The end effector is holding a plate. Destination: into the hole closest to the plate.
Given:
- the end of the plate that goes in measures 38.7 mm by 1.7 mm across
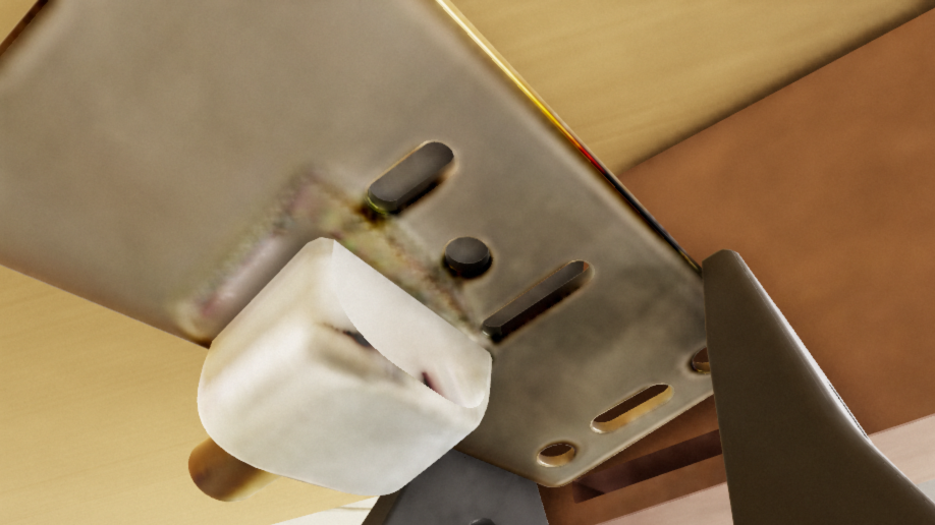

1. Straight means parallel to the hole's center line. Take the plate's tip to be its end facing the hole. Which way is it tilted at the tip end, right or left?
right
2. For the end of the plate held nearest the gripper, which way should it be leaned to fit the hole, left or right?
right
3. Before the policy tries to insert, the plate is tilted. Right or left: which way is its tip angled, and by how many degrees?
Right, 8 degrees
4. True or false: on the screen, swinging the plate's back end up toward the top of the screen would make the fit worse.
True
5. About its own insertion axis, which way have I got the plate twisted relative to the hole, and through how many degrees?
Counterclockwise, through 8 degrees.
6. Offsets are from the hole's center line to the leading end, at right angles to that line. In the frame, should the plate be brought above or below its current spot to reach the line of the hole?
Below
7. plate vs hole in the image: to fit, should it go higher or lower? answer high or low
low
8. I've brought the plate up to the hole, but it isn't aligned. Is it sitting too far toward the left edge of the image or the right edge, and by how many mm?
The left edge, 1 mm
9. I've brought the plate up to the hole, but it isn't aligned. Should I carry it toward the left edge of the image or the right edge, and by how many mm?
The right edge, 1 mm
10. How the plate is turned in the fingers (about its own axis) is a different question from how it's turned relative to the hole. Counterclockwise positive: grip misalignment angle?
+6°
